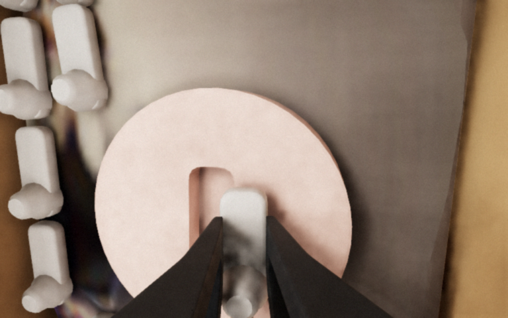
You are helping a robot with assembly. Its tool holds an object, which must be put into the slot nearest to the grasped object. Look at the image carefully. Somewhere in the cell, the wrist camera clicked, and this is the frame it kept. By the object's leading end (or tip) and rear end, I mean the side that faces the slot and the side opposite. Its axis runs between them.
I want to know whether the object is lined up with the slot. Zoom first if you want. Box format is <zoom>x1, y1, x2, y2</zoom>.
<zoom>140, 68, 390, 318</zoom>
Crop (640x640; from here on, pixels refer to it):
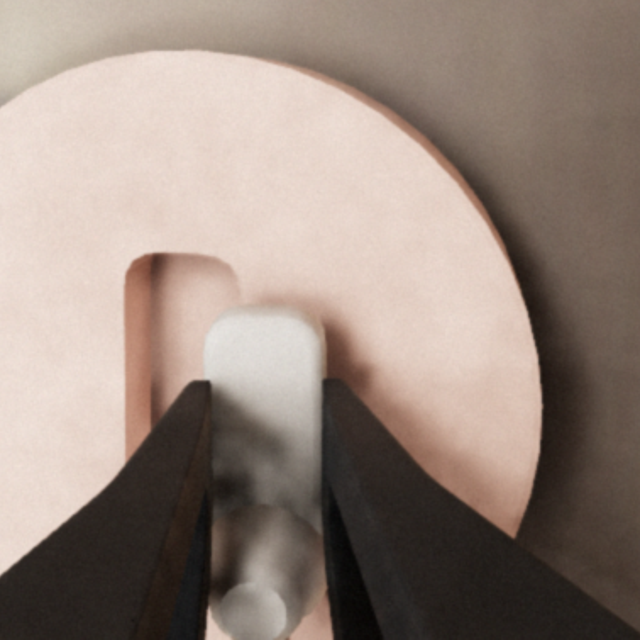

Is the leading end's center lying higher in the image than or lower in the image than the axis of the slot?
lower

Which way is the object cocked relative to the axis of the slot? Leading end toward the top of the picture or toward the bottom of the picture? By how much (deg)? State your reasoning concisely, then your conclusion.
Leading end at [270, 450]
10 mm back along its center line: [261, 482]
If it were straight, that would be at [254, 482]
The difference has a component of 0.2 px toward the bottom of the picture
At about 6.68 px/mm, that's 0.2 / 6.68 = 0.0 mm
Its rear end leans asin(0.0 / 10) = 0° that way
So: 0°

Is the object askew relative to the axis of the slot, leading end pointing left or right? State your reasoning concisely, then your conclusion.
Leading end at [270, 450]
10 mm back along its center line: [261, 482]
If it were straight, that would be at [254, 482]
The difference has a component of 6.5 px right
At about 7.03 px/mm, that's 6.5 / 7.03 = 0.9 mm
Its rear end leans asin(0.9 / 10) = 5° that way, so its leading end points left
So: left
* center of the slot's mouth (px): [184, 402]
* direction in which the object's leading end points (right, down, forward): [0.11, -0.18, 0.98]
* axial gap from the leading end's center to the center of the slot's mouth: 5.8 mm
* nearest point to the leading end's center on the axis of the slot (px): [172, 416]
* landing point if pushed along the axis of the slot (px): [279, 434]
